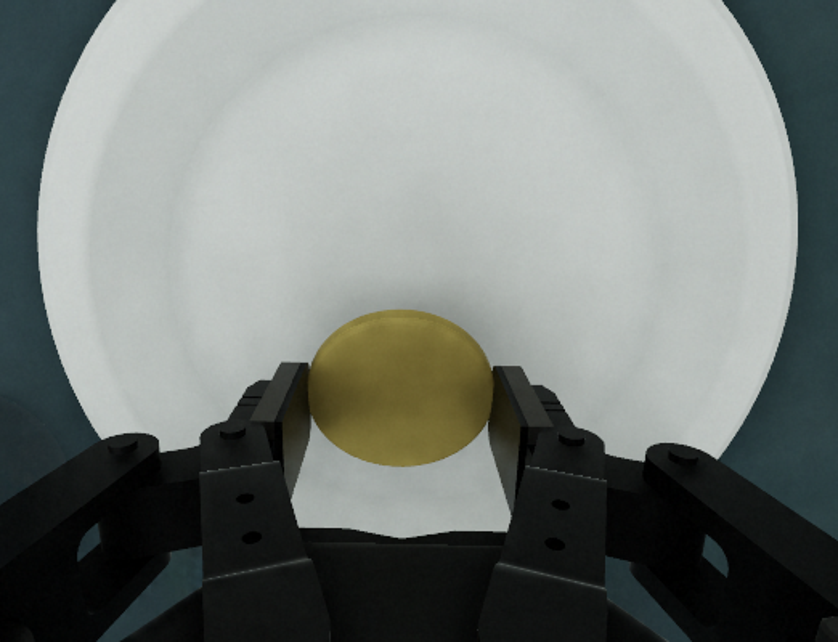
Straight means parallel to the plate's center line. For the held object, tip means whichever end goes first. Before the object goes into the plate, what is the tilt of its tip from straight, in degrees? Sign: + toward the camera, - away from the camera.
+15°

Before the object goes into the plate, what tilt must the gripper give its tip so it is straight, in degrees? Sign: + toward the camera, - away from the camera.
-15°

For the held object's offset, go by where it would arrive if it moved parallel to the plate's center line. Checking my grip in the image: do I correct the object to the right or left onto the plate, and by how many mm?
Right, 5.6 mm

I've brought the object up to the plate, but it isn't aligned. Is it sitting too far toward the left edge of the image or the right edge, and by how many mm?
The left edge, 5.6 mm

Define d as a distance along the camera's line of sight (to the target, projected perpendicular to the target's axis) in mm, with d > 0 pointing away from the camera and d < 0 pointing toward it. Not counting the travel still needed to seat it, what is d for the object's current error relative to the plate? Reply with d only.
22.2

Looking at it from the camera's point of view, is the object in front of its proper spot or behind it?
behind
